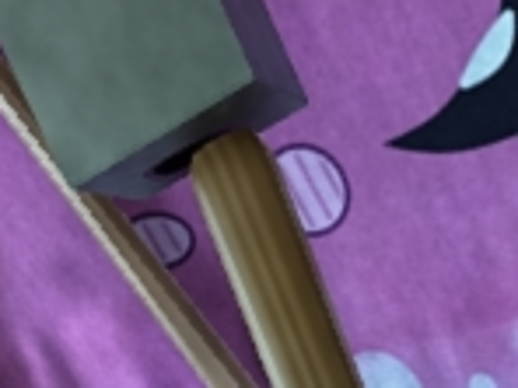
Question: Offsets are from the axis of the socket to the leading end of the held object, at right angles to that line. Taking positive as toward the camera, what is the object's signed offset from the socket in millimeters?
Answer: +5 mm

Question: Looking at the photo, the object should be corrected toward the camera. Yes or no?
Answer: No

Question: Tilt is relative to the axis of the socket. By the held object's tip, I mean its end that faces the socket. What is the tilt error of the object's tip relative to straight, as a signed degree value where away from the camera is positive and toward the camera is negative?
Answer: +8°

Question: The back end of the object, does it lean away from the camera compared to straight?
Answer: No

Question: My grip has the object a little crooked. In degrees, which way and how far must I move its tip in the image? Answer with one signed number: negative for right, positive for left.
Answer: 3°

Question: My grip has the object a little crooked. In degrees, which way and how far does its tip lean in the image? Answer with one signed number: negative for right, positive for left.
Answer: -3°

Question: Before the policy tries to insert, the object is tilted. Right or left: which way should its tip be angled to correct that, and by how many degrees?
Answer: Left, 3 degrees

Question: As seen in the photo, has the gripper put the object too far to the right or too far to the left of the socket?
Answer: It has put it too far to the right.
